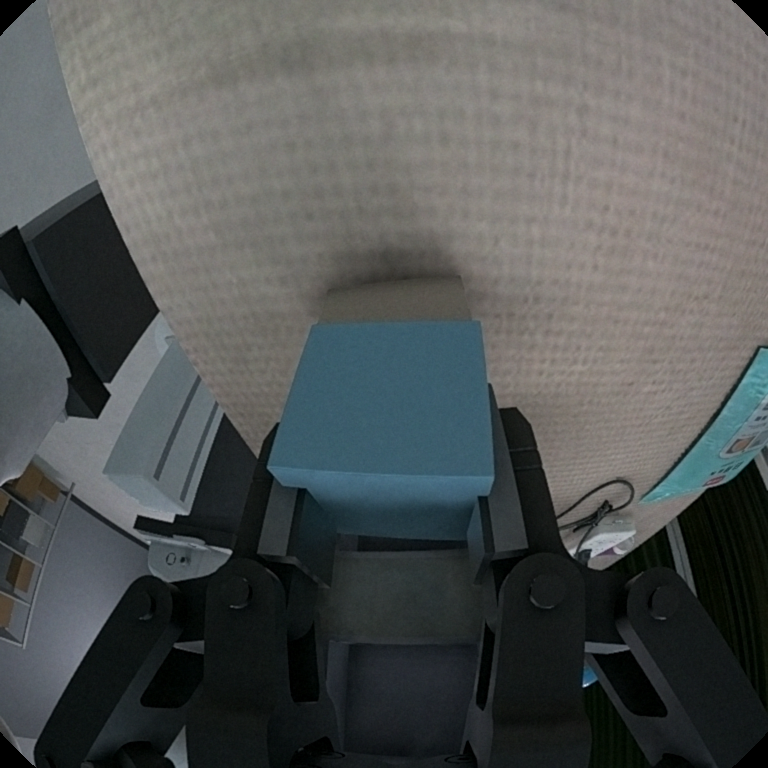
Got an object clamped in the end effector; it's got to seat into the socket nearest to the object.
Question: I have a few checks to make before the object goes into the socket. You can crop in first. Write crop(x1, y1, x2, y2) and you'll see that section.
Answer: crop(270, 300, 530, 560)
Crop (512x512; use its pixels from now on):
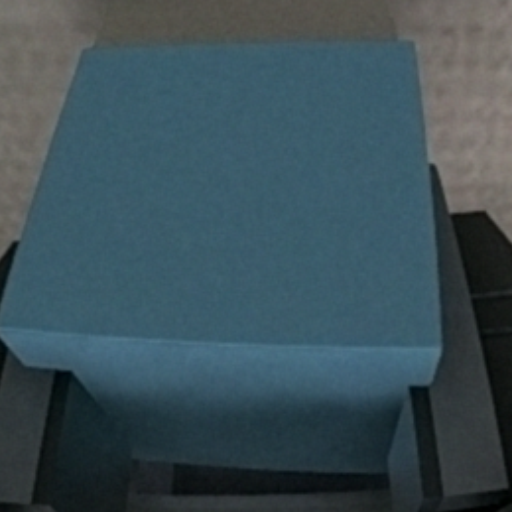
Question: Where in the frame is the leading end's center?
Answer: (262, 342)
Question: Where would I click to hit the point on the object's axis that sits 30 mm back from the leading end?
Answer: (235, 204)
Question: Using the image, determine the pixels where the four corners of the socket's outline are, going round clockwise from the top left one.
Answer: (156, 280), (389, 266), (412, 487), (133, 494)
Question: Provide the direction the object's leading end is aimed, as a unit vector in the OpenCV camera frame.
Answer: [0.13, 0.64, 0.76]
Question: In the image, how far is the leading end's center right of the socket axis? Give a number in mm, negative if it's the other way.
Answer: 0
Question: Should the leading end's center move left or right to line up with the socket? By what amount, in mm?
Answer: 0 mm
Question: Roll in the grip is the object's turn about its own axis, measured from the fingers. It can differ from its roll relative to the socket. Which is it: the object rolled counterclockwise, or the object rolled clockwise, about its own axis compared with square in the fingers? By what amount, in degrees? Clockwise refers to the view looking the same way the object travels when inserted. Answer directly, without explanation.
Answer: clockwise, 5°
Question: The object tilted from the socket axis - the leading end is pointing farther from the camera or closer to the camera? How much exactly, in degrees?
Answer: farther, 4°
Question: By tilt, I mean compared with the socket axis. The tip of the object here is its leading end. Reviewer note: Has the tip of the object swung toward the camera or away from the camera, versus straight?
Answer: The tip has swung 4° away from the camera.
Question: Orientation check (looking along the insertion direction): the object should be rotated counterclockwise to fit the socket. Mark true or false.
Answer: True
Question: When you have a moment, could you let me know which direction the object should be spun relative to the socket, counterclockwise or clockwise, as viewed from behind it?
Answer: Counterclockwise
